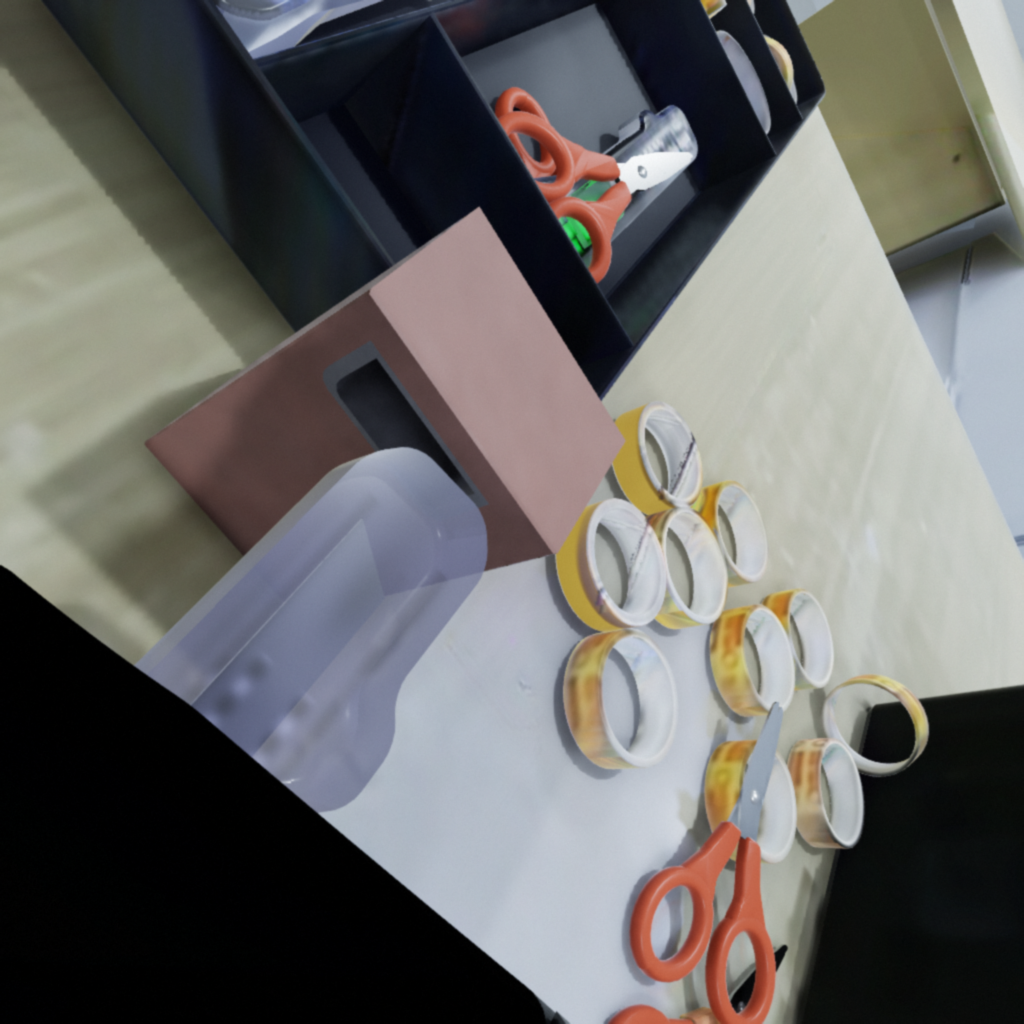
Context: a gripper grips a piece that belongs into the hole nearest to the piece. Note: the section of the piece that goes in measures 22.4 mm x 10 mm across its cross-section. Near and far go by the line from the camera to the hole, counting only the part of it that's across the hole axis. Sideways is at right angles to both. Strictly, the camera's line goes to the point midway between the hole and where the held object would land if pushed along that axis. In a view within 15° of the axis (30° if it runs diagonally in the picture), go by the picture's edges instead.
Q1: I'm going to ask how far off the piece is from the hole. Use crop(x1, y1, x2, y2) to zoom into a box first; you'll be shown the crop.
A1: crop(80, 260, 680, 860)
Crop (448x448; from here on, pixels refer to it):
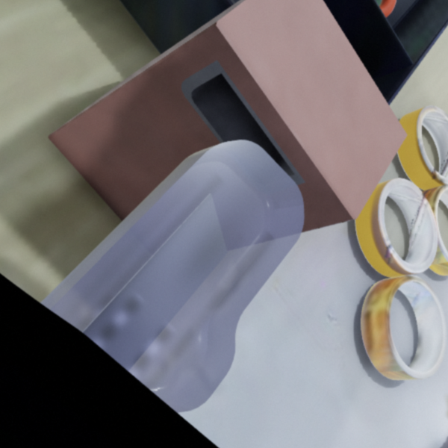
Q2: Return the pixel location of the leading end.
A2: (267, 171)
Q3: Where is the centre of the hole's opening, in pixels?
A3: (241, 133)
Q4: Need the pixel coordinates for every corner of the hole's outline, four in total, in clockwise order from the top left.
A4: (186, 93), (221, 73), (294, 174), (258, 186)
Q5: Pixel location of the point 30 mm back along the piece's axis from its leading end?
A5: (153, 303)
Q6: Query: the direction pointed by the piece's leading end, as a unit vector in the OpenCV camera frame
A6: [0.53, -0.68, 0.50]
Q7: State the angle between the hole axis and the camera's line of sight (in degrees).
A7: 48°
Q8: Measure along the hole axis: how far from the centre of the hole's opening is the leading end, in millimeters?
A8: 7 mm
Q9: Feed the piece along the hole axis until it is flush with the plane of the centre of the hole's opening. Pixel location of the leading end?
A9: (285, 150)
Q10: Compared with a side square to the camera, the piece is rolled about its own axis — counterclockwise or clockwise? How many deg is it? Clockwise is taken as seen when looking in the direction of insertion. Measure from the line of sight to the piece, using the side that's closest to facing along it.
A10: clockwise, 19°
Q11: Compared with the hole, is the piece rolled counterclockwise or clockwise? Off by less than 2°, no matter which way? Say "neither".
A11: neither
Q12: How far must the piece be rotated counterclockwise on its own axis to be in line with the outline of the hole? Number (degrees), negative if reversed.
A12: -1
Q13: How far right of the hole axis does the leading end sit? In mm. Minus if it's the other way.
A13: 8
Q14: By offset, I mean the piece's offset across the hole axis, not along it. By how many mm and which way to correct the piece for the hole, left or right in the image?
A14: 8 mm left
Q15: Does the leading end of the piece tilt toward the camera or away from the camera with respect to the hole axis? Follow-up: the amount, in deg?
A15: toward, 13°
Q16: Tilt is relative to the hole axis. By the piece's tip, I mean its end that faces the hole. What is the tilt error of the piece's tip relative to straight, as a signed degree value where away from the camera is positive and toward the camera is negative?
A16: -13°
